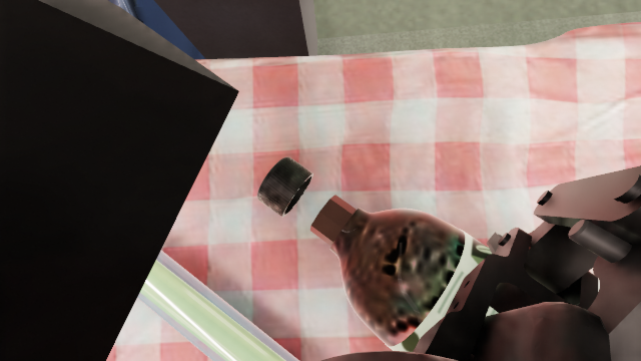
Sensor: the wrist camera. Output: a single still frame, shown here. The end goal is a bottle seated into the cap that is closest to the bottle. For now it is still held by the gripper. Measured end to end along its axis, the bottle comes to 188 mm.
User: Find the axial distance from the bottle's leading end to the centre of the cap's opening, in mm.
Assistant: 15.8 mm

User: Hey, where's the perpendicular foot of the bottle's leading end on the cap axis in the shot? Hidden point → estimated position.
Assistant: (322,212)

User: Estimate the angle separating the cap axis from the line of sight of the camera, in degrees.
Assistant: 82.6°

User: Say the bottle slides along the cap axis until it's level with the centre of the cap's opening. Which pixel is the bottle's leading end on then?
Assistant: (298,195)

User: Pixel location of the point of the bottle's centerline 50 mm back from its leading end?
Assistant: (403,270)

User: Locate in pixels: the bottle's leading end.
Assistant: (322,212)

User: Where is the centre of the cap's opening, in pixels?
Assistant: (298,195)

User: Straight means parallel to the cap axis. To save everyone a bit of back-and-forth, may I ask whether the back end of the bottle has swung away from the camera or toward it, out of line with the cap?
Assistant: Toward

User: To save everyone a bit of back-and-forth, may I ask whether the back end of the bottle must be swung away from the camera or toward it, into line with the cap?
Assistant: Away

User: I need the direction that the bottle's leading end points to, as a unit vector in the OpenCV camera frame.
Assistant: [-0.80, -0.56, 0.21]

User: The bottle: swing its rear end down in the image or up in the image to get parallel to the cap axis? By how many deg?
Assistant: up, 0.8°

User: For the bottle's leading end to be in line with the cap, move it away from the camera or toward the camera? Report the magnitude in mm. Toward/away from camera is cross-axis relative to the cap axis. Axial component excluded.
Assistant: Hard to tell from this view: probably between 4.0 mm toward and 13.0 mm away. A closer look or another angle would help.
